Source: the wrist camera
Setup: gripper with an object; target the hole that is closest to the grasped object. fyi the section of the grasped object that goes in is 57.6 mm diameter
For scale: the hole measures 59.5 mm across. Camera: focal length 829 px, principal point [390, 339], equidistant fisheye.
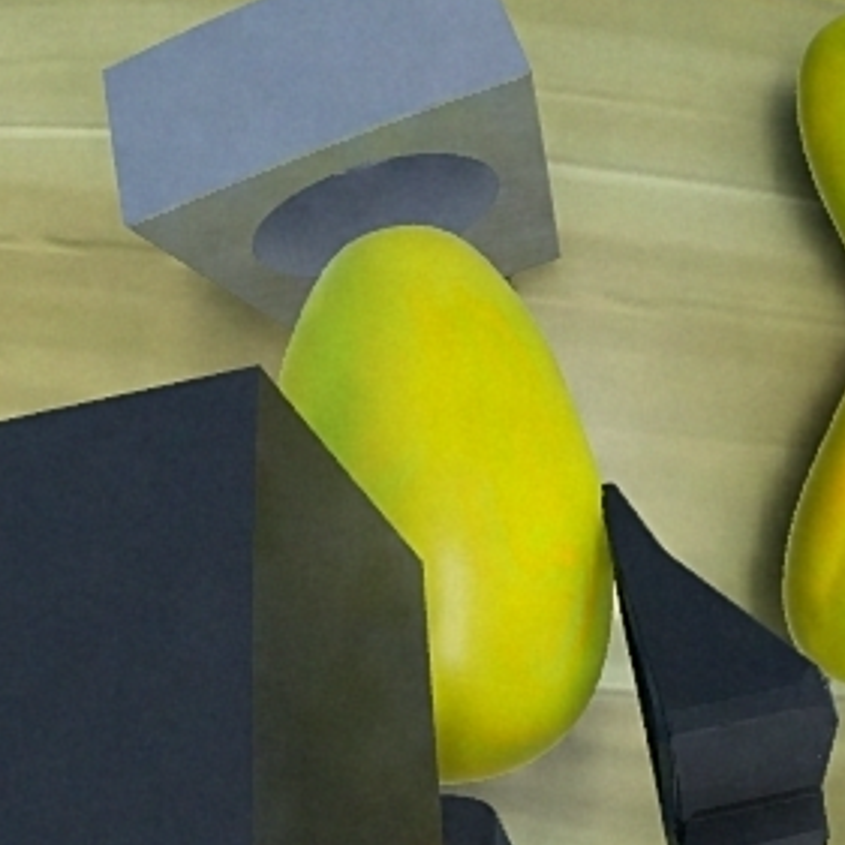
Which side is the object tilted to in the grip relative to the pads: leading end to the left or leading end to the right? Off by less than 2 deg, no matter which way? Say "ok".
ok
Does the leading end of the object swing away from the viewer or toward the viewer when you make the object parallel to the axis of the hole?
Toward
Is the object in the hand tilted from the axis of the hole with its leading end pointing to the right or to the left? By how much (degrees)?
8 deg right
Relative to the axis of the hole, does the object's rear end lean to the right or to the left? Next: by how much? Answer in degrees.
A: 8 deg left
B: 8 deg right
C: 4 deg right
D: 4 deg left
A
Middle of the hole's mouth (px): [377, 221]
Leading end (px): [400, 256]
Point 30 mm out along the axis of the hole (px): [412, 341]
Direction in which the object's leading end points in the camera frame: [-0.10, -0.88, 0.46]
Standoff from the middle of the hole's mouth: 10.0 mm
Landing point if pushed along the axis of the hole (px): [389, 218]
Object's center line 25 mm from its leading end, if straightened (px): [431, 358]
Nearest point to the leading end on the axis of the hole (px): [388, 259]
